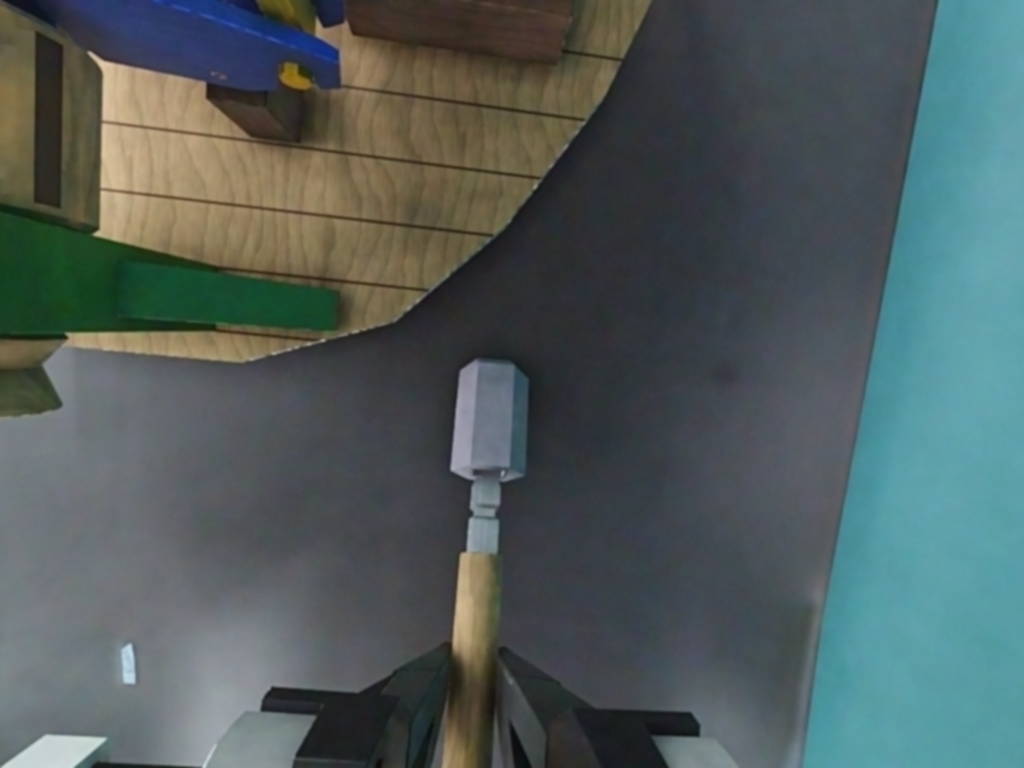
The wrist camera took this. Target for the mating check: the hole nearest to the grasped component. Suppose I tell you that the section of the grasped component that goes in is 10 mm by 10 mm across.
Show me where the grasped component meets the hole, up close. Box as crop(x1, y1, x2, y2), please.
crop(440, 430, 580, 570)
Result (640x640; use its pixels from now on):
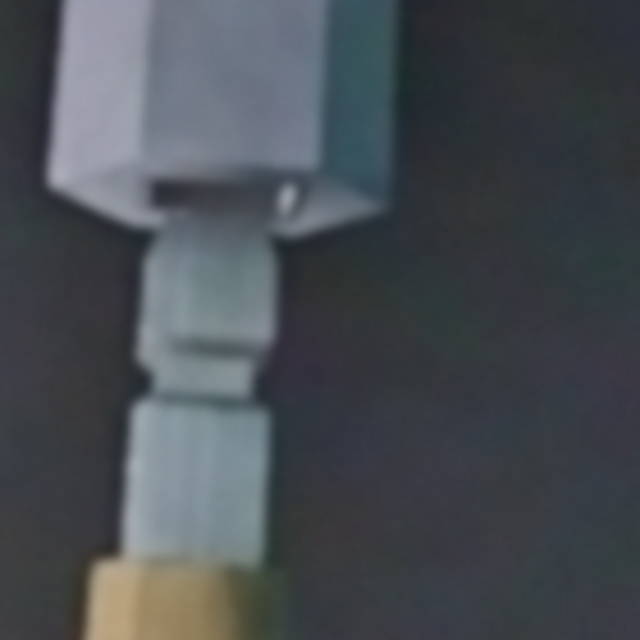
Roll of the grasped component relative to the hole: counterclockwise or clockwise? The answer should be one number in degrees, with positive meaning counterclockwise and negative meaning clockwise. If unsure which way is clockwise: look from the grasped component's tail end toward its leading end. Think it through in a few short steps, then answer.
Across its leading end, its midline runs from (159, 224) to (267, 231)
Matched to the hole, that would run from (159, 224) to (267, 231)
So it's rolled about 0°
Answer: 0
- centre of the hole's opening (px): (220, 198)
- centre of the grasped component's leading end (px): (213, 227)
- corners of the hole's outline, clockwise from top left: (152, 177), (295, 187), (284, 218), (149, 210)
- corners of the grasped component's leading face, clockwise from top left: (161, 209), (271, 217), (263, 245), (157, 238)
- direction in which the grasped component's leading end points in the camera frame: [0.04, -0.90, 0.44]
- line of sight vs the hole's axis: 77 degrees
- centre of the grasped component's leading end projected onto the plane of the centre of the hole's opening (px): (215, 189)
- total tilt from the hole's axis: 3 degrees
